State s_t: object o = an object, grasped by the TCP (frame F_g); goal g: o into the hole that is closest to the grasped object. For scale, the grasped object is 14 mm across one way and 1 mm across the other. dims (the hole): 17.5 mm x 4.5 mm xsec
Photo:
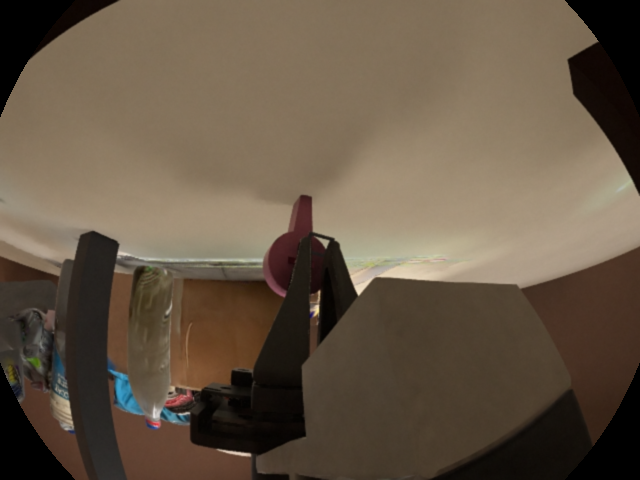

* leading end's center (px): (314, 254)
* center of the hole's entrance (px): (301, 262)
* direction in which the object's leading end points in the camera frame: [-0.23, 0.57, 0.79]
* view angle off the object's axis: 35 deg
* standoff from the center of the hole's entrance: 11.1 mm
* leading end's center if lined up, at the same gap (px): (308, 257)
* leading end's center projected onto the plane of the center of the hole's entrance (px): (307, 258)
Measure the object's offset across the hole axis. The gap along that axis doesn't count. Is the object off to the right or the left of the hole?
It's off to the right.
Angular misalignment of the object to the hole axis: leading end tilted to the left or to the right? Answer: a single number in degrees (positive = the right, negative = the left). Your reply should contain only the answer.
+11
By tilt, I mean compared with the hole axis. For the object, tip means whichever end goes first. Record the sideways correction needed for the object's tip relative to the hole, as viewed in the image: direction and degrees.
Left, 11°
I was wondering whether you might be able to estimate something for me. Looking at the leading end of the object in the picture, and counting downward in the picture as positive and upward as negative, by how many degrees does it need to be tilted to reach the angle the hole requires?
-15°
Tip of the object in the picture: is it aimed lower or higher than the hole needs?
lower
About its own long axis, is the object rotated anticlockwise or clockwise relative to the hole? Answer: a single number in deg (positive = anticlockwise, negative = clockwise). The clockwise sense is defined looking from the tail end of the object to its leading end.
-12
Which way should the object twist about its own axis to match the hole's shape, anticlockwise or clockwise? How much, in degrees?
12 deg anticlockwise
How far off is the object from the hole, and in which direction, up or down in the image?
2.7 mm up
